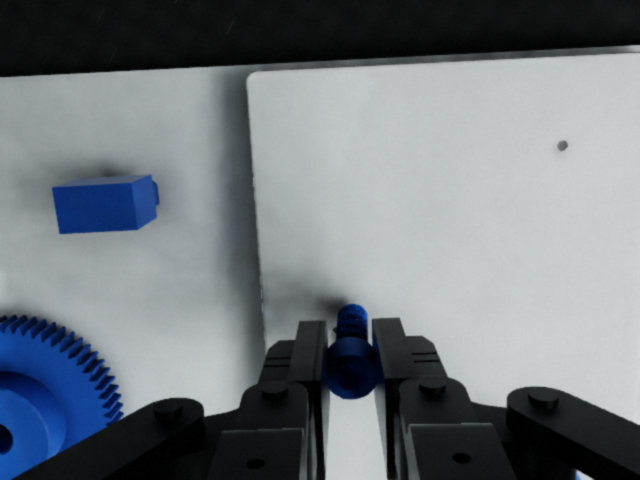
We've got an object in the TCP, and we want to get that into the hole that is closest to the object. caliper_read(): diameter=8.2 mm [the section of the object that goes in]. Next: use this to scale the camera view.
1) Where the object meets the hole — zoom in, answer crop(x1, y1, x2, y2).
crop(280, 250, 470, 440)
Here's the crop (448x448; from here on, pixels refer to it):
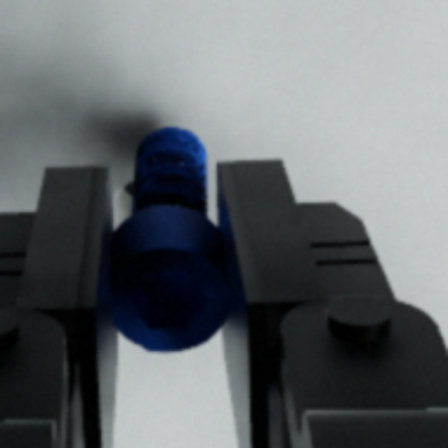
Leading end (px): [170, 156]
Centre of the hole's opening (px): [150, 213]
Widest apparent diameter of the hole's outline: 75 px
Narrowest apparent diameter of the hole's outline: 69 px
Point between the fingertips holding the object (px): [166, 276]
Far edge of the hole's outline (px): [148, 247]
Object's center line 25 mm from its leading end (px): [167, 282]
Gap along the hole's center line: 3.7 mm
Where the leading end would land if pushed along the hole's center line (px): [171, 145]
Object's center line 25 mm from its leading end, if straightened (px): [167, 245]

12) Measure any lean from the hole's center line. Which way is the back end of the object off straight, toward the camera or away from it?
Away from the camera, by 10°.

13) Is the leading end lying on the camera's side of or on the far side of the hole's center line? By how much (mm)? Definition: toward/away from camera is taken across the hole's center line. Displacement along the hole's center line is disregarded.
Camera's side, 8.8 mm

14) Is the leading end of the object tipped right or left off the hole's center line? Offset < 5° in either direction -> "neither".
neither

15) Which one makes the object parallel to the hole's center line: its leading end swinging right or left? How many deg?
Right, 1°
